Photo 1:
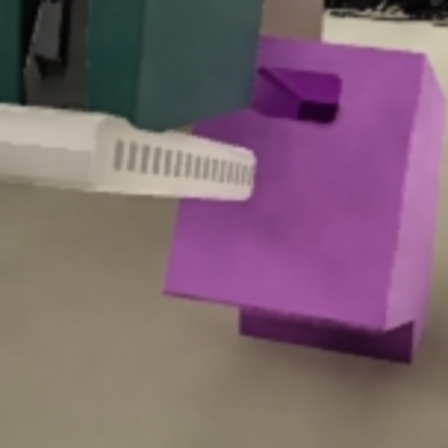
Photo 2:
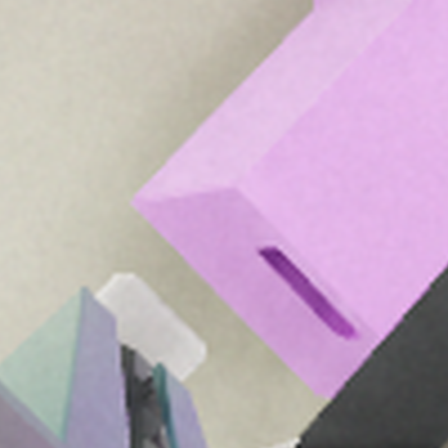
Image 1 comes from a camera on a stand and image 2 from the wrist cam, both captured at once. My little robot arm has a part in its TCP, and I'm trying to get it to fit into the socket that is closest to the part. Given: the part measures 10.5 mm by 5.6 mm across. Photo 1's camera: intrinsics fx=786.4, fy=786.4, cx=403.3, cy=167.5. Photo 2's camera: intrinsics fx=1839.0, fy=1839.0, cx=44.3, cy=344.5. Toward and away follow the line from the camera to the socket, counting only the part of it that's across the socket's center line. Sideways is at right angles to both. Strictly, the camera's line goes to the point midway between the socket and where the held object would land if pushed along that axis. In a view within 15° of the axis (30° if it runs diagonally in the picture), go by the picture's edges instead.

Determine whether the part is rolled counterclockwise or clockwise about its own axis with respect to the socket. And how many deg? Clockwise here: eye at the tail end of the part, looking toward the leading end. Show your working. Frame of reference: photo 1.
Across its leading end, its midline runs from x=208, y=196 to x=214, y=147
Matched to the socket, that would run from x=208, y=196 to x=215, y=147
So it's rolled about 2° counterclockwise
Answer: 2° counterclockwise
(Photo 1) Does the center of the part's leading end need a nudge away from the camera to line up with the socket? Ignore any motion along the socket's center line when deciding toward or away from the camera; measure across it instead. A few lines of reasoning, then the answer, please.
Photo 1: leading end at x=211, y=171, socket at x=295, y=94
Photo 2: leading end at x=166, y=309, socket at x=309, y=293
Let g be the gap along the axis, d the offset away from photo 1's camera, and s the offset downward in photo 1
s ≈ 12.6 mm
In photo 1 it looks 1.8 mm out along the axis: 0.36 g + 0.92 d - 0.17 s = 1.8
In photo 2 it looks 9.8 mm out along the axis: 0.97 g - 0.14 d + 0.2 s = 9.8
Solving: g = 7.7 mm, d = 1.3 mm
Answer: no
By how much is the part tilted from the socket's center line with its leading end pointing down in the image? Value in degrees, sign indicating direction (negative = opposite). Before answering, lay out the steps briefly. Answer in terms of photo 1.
Leading end at x=211, y=171
30 mm back along its center line: x=55, y=148
If it were straight, that would be at x=57, y=118
The difference has a component of 26.5 px down in the image
At about 13.48 px/mm, that's 26.5 / 13.48 = 2.0 mm
Its tail end leans asin(2.0 / 30) = 4° that way, so its leading end points up in the image
Answer: -4
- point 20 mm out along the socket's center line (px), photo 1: x=238, y=47
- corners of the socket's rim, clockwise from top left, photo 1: x=256, y=65, x=343, y=75, x=335, y=125, x=248, y=114
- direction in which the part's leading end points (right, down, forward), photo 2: [0.69, -0.72, 0.05]
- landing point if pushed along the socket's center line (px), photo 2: x=223, y=249
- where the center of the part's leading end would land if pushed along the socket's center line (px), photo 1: x=236, y=180
